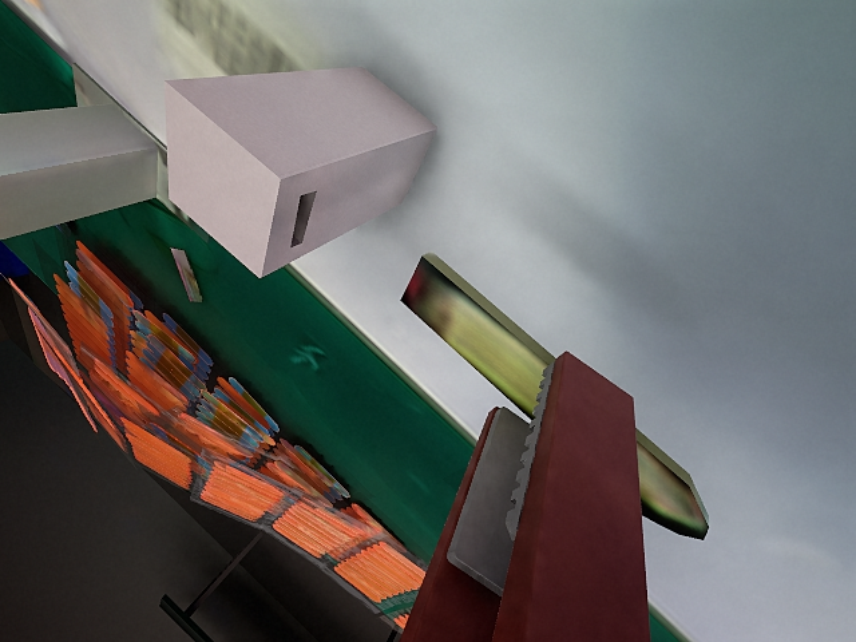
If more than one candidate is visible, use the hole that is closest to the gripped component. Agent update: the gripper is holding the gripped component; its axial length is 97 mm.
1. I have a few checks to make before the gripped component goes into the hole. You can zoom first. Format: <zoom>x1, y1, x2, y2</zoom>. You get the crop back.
<zoom>180, 120, 560, 500</zoom>
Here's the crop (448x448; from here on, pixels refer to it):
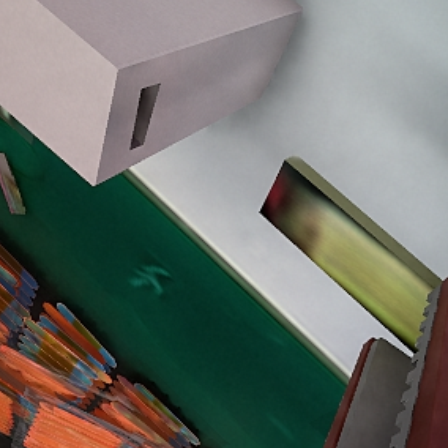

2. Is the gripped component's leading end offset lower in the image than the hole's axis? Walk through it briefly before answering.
Leading end at (273, 183), hole at (142, 119)
Gap along the axis ≈ 34.6 mm
Pushed straight in, it lands at (160, 88)
Its miss has a component of 35.1 px up in the image
Scale that way ≈ 4.27 px/mm
Offset = 35.1 / 4.27 = 8.2 mm
Answer: no

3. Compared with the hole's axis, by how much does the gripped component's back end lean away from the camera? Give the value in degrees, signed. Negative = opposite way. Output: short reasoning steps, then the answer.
If it were straight, the gripped component would be seen about 80° from end-on
It's seen about 78° from end-on
Its back end leans 80 - 78 = 2° toward the camera, so its leading end points away from the camera
Answer: -2

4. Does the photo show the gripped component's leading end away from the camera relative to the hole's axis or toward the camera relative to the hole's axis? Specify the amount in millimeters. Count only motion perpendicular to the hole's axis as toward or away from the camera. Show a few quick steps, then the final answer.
Leading end at (273, 183), hole at (142, 119)
Gap along the axis ≈ 34.6 mm
Pushed straight in, it lands at (160, 88)
Its miss has a component of 5.9 px toward the camera
Scale that way ≈ 2.07 px/mm
Offset = 5.9 / 2.07 = 2.9 mm
Answer: toward, 2.9 mm

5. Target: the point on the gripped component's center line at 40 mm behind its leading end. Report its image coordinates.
(409, 303)

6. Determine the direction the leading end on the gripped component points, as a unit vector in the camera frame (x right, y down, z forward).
[-0.74, -0.66, 0.10]

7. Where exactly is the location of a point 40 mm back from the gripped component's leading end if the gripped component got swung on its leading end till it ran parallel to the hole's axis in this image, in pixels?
(411, 300)

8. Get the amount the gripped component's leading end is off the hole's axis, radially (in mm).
8.7 mm

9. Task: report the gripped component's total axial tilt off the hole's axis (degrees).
2 degrees
